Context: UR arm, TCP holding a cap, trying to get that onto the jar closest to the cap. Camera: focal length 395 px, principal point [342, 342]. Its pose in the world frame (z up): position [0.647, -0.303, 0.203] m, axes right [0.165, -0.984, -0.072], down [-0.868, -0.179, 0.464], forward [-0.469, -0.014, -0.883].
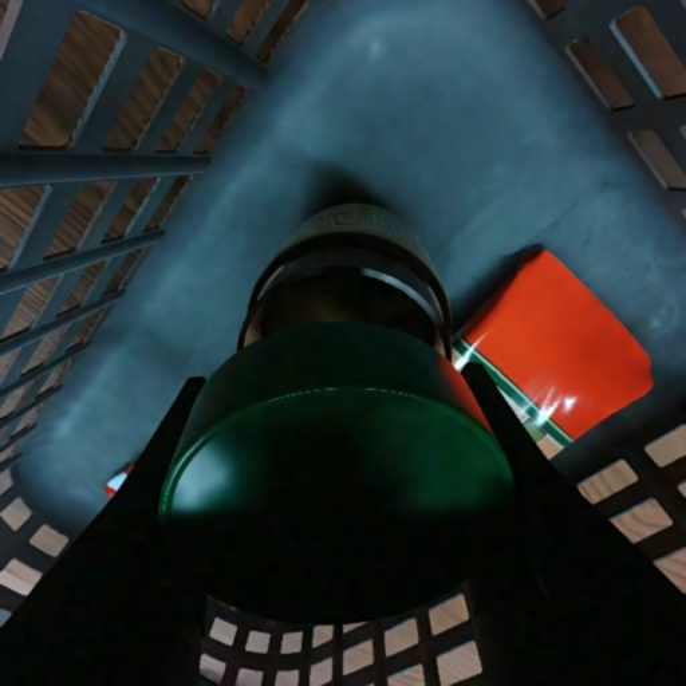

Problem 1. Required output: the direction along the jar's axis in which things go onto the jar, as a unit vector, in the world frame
[0.00, 0.00, -1.00]

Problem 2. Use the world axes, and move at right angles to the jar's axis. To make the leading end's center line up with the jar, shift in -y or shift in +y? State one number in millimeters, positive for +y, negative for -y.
1.4

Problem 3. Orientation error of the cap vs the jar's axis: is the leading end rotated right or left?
left

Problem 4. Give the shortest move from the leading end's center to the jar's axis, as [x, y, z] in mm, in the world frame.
[6.4, 1.4, 0.0]

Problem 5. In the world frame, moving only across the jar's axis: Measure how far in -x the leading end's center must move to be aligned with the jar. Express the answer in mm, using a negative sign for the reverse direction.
-6.4

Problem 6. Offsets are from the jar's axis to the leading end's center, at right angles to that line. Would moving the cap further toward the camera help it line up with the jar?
Yes

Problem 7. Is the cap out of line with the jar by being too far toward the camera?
No

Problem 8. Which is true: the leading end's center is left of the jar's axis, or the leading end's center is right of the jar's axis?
right

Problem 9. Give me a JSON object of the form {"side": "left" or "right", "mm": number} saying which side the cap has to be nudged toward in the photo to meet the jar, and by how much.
{"side": "left", "mm": 1.0}

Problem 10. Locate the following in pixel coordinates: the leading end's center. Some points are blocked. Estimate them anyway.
[335, 450]

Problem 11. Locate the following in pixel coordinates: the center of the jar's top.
[342, 370]

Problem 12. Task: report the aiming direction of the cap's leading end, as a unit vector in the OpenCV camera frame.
[-0.06, -0.47, 0.88]

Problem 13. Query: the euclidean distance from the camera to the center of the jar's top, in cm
10.9 cm

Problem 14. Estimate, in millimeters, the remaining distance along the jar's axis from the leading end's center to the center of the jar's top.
24.3 mm

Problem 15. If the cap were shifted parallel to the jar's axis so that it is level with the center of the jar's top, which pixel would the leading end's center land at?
[343, 390]
